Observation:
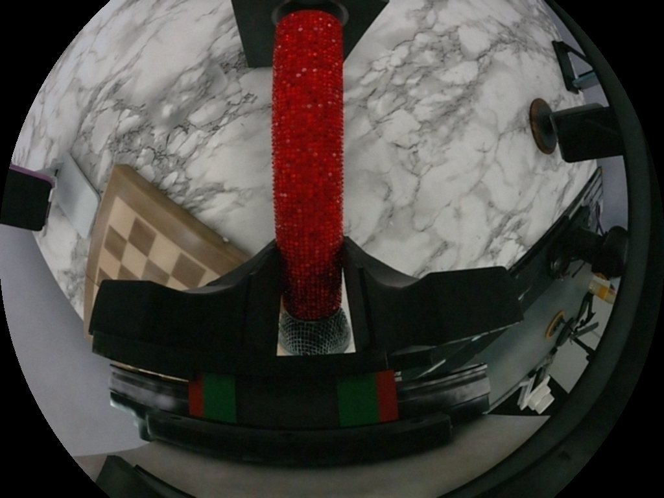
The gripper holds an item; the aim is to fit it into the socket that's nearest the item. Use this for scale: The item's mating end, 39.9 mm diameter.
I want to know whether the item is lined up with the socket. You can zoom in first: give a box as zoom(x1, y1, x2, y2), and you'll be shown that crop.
zoom(130, 0, 460, 330)
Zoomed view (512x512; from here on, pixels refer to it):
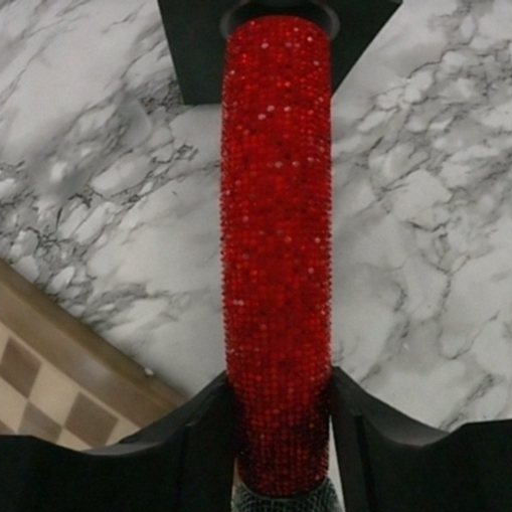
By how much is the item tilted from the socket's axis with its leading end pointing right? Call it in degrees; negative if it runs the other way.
0
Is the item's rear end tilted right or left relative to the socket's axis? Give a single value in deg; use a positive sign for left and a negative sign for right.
0
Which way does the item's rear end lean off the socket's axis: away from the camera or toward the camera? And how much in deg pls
Away, 1°
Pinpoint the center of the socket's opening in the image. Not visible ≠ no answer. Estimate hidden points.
x=279, y=27
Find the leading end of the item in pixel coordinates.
x=278, y=40
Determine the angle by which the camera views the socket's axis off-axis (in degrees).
52°
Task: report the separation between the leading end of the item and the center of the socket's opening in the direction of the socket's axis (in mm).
9 mm
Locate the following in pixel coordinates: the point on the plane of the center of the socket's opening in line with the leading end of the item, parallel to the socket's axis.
x=278, y=24
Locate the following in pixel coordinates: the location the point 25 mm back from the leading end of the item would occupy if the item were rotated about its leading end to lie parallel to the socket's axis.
x=276, y=89
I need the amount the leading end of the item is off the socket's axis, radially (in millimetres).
2 mm
